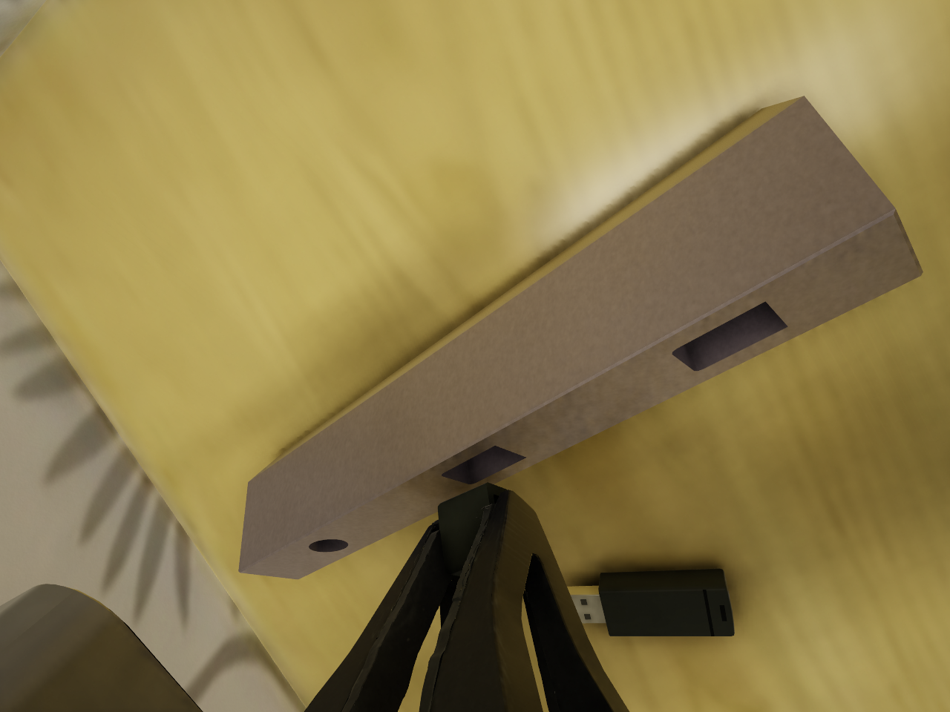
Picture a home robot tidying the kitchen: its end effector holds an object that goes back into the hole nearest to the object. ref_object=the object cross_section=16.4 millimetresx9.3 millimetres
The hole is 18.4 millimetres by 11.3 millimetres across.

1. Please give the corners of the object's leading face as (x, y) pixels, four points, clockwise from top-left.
(435, 503), (485, 481), (508, 489), (458, 510)
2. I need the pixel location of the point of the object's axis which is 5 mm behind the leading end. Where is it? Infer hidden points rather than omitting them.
(474, 516)
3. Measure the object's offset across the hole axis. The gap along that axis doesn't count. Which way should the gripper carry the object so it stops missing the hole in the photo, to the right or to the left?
It should carry it to the right.
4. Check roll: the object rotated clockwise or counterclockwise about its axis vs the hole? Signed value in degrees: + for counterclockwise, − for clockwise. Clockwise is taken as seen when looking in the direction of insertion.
-5
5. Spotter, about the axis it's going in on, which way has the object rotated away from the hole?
Clockwise
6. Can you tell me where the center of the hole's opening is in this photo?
(482, 466)
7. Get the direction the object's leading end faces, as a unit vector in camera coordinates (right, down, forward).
[-0.15, -0.81, 0.56]
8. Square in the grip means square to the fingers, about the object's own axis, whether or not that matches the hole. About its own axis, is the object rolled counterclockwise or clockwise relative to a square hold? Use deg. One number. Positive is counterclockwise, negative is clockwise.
1
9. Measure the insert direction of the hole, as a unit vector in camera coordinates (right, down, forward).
[-0.12, -0.81, 0.57]
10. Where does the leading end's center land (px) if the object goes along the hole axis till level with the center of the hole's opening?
(470, 484)
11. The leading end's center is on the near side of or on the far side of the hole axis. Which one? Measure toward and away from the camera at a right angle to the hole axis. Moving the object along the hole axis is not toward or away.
Far side
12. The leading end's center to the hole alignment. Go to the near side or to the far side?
Near side
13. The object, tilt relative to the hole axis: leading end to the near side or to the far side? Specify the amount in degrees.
Near side, 1°
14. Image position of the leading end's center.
(471, 496)
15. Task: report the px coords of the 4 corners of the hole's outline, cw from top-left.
(439, 475), (495, 445), (526, 457), (471, 485)
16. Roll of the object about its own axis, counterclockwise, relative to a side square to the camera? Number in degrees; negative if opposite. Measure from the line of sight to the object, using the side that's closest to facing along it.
35
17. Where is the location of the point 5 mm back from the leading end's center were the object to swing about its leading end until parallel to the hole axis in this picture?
(474, 516)
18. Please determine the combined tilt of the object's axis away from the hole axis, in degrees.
1°
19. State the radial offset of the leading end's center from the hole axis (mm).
10.4 mm
